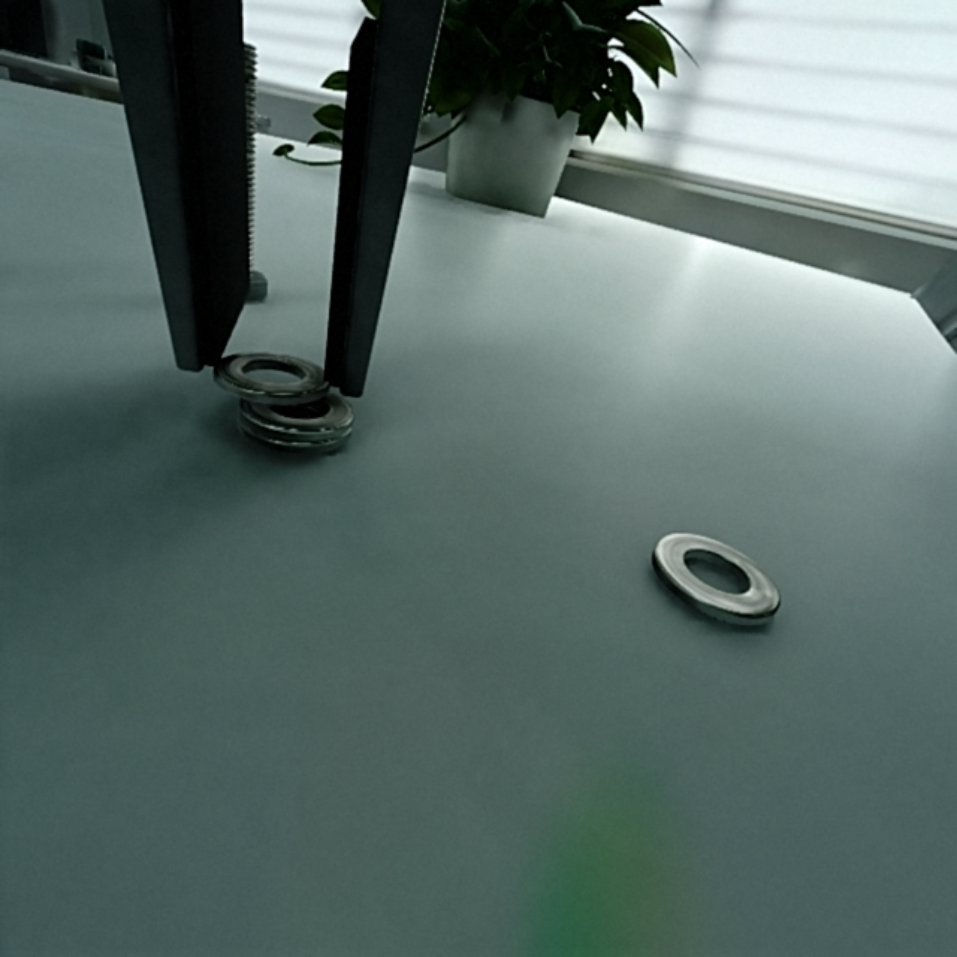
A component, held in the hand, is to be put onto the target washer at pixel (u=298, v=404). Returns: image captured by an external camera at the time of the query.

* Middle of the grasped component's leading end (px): [273, 381]
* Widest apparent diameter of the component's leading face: 117 px
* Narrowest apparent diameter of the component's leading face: 43 px
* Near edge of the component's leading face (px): [271, 404]
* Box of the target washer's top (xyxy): [238, 382, 354, 430]
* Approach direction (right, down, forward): [-0.22, 0.85, 0.48]
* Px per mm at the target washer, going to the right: 5.9
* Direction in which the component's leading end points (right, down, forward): [-0.22, 0.84, 0.49]
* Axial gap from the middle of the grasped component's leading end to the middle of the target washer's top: 2.1 mm
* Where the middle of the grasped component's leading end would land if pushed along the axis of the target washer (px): [273, 392]
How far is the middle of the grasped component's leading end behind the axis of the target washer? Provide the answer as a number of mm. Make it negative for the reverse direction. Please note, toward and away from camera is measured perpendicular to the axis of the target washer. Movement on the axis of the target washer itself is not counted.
4.5
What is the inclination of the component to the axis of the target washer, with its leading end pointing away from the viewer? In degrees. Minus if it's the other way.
0
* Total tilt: 0 degrees
